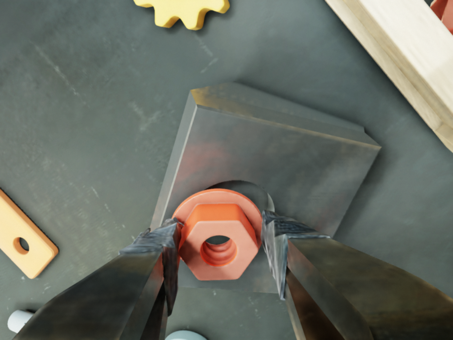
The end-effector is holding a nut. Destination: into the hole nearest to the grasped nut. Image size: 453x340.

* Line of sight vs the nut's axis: 32 degrees
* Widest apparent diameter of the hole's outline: 95 px
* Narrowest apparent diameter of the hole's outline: 73 px
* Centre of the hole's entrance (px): (229, 220)
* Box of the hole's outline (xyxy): [182, 180, 274, 256]
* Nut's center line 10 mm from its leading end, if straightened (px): (222, 247)
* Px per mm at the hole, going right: 2.5
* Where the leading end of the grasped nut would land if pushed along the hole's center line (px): (211, 212)
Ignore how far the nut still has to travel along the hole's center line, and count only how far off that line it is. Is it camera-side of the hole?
Yes.
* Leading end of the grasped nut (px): (216, 229)
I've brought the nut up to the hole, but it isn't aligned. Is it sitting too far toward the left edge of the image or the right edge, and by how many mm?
The left edge, 5.7 mm
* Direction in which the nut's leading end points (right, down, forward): [-0.06, -0.41, 0.91]
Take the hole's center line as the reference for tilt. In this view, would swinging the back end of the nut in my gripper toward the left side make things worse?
Yes
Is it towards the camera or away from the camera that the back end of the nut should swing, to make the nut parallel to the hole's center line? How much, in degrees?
Away, 9 degrees
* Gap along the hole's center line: 10.4 mm
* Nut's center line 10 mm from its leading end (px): (218, 245)
